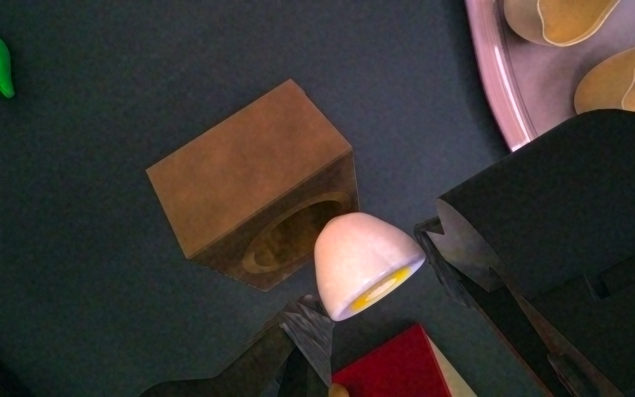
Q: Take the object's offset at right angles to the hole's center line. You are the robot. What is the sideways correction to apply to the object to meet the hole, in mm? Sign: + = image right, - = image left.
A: -13.5 mm
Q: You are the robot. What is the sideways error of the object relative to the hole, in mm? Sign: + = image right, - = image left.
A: +13.5 mm
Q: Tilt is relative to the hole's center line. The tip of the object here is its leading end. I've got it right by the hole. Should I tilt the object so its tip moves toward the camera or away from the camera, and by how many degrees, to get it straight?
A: Tip toward the camera, 2°
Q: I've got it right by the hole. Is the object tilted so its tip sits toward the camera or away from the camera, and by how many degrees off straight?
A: Tip away from the camera, 2°
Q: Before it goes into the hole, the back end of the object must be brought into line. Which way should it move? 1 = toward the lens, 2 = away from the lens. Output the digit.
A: 2
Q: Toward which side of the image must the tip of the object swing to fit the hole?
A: Left
